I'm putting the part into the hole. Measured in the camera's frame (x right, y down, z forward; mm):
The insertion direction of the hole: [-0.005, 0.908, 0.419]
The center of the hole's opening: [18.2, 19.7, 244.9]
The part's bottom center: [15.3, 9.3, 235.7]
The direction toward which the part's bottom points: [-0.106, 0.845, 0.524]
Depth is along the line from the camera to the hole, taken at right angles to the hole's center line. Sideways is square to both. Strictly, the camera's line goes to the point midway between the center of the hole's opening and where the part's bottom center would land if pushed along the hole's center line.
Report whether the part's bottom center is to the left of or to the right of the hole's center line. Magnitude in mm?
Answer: left, 2.7 mm
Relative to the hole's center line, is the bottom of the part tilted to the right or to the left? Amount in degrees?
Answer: left, 6 degrees
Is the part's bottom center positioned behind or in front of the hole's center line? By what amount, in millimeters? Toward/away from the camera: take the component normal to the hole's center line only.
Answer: in front, 4.2 mm
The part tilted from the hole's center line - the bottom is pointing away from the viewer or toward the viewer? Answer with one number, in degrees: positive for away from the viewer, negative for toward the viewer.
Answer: 6
